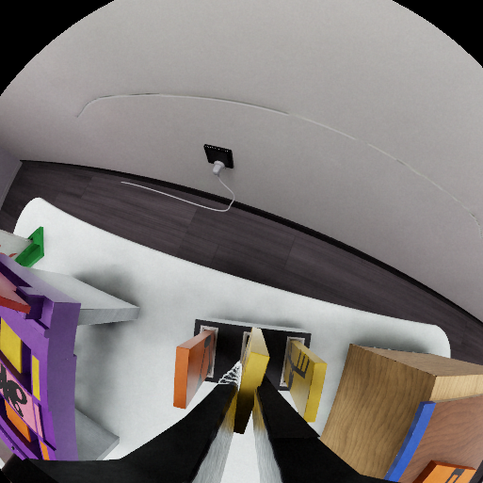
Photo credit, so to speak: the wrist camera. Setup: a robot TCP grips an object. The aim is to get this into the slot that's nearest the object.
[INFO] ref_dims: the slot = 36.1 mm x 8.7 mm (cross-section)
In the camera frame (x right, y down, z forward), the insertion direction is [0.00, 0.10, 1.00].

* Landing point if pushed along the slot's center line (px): (250, 348)

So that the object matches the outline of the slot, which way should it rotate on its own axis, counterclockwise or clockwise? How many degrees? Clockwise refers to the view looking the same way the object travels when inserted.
9° counterclockwise

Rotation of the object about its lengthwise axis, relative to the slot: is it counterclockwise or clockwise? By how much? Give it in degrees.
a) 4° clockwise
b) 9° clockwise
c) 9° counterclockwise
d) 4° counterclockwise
b

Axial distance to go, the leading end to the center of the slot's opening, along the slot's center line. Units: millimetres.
Unclear when looking along the axis: about 0 to 13 mm. A side view would settle it.

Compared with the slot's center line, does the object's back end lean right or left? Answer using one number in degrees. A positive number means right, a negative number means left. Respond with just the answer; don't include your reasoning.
0

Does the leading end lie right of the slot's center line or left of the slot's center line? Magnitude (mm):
0.9 mm right

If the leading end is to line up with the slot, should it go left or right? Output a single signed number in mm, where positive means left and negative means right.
0.9
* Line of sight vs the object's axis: 11°

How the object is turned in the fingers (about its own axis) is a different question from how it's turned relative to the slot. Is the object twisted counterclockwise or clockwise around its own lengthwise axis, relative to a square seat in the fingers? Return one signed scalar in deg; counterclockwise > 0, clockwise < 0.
-13

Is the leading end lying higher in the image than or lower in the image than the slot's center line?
Higher

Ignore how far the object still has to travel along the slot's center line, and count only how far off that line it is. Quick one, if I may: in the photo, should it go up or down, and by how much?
Down, 8.0 mm
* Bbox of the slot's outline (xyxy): [240, 334, 259, 381]
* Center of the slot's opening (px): (249, 358)
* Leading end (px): (250, 348)
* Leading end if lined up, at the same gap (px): (249, 358)
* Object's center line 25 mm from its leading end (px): (250, 355)
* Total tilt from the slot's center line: 1°
